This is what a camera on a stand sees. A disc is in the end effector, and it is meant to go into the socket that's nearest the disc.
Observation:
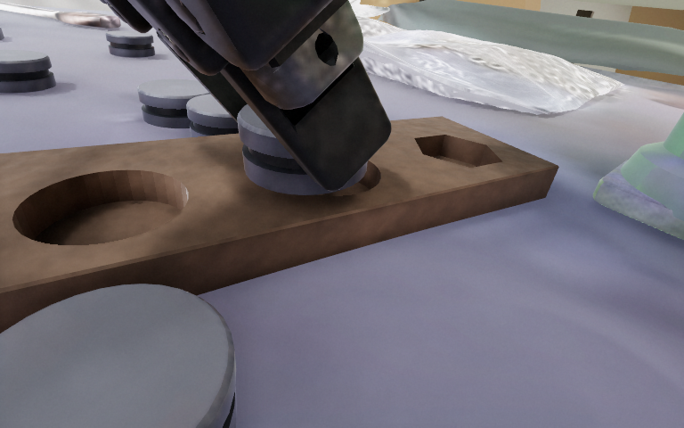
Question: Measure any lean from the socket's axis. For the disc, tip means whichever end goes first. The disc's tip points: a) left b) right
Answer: b
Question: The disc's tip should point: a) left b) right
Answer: a
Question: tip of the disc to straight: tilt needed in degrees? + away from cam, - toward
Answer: -2°
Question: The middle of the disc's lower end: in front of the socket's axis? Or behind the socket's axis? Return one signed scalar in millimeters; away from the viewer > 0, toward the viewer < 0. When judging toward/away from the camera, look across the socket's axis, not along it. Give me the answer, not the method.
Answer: -10.0
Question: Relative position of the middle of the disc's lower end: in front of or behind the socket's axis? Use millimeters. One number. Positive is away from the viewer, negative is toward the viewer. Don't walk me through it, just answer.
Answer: -10.0
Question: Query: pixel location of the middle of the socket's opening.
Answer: (325, 168)
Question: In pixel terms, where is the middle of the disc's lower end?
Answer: (306, 167)
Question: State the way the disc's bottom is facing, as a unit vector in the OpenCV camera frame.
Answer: [-0.04, 0.84, 0.55]
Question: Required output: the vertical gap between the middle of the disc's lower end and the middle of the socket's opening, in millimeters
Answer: 4.4
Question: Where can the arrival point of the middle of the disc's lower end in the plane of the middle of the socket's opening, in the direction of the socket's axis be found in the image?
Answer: (305, 181)
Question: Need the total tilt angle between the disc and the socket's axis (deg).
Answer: 4
